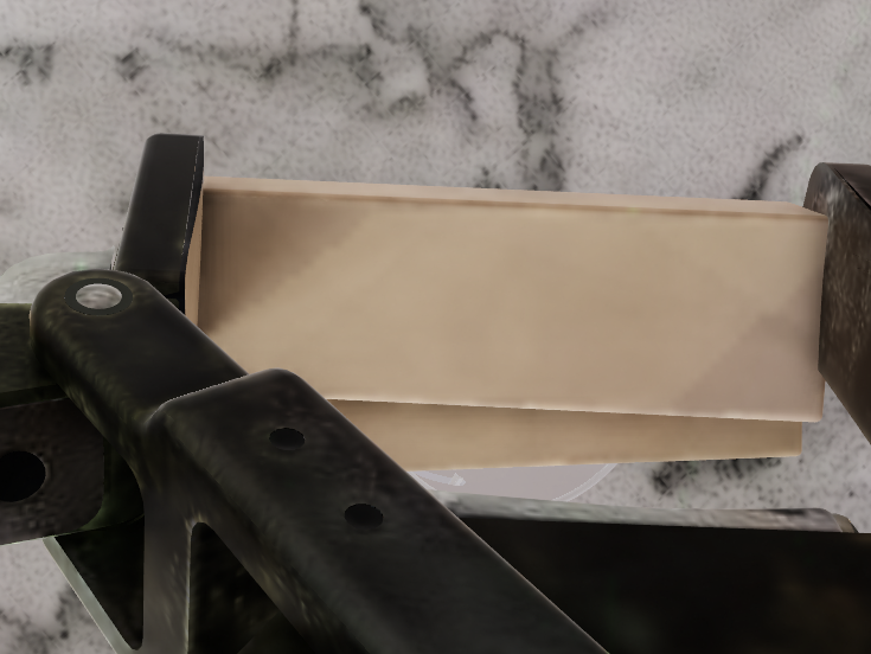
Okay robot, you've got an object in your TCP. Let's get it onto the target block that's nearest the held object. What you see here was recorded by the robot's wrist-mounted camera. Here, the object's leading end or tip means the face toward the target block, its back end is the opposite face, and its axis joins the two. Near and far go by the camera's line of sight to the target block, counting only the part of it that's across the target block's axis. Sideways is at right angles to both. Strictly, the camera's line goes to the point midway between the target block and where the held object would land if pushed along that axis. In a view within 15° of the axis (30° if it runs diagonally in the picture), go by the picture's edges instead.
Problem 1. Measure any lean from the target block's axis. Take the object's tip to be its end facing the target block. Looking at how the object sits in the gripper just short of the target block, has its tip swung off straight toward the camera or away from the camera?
Its tip has swung 7.5° away from the camera.
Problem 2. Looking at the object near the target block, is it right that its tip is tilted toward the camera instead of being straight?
No
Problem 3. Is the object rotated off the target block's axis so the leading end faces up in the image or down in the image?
Up
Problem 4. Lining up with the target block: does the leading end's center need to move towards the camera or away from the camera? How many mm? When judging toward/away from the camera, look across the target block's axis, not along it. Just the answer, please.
18.1 mm away
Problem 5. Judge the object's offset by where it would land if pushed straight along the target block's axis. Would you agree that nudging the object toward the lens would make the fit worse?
Yes
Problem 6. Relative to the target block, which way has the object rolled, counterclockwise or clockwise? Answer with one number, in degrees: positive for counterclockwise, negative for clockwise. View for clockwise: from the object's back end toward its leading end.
-1.7
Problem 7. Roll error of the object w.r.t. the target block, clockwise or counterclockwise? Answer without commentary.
Clockwise
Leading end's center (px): (484, 282)
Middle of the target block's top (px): (551, 378)
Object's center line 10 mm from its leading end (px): (499, 299)
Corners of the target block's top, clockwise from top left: (279, 291), (808, 285), (806, 460), (278, 478)
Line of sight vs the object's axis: 14.9°
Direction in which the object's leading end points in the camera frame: [0.03, -0.08, 1.00]
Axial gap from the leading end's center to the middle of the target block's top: 10.7 mm
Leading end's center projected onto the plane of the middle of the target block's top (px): (457, 273)
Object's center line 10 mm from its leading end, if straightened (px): (513, 292)
